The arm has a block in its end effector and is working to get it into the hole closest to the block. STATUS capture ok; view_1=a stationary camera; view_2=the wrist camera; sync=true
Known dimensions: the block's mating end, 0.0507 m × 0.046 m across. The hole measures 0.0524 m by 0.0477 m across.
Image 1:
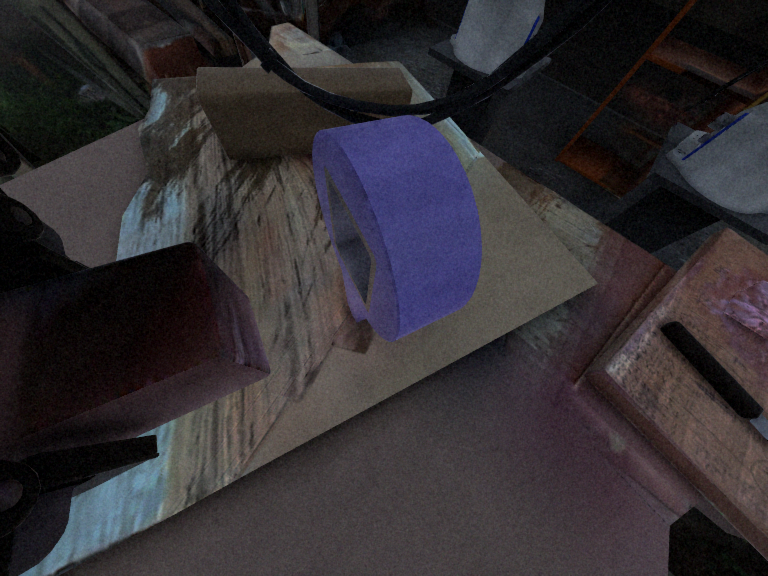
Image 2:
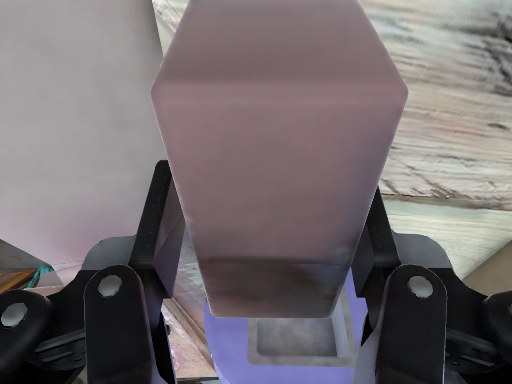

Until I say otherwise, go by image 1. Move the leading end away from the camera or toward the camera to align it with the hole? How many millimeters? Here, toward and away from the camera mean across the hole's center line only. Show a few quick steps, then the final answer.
Image 1: leading end at (240, 316), hole at (349, 249)
Image 2: leading end at (270, 261), hole at (298, 306)
Let g be the gap along the axis, d the offset away from image 1's camera, and s the offset downward in image 1
s ≈ 12.2 mm
In image 1 it looks 51.6 mm out along the axis: 0.98 g + 0.2 d - 0.01 s = 51.6
In image 2 it looks 14.6 mm out along the axis: 0.43 g + 0.87 d + 0.23 s = 14.6
Solving: g = 55.6 mm, d = -13.9 mm
Answer: Away, 13.9 mm

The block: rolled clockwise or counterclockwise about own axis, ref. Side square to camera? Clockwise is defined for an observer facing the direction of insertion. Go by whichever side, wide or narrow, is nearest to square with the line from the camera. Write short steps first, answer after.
Across its leading end, its midline runs from (228, 272) to (254, 367)
Square to the camera, that would run from (217, 265) to (261, 365)
So it's rolled about 27° counterclockwise
Answer: Counterclockwise
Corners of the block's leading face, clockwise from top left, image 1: (194, 238), (250, 295), (273, 374), (221, 356)
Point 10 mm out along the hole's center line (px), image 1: (331, 255)
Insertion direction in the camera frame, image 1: [0.89, -0.36, 0.28]
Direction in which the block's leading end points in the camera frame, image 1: [0.89, -0.36, 0.29]
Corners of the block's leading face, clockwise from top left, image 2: (221, 216), (316, 216), (331, 320), (211, 319)
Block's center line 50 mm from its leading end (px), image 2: (273, 178)
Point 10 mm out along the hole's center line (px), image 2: (300, 298)
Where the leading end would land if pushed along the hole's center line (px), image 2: (267, 316)
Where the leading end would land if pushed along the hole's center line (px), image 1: (363, 270)
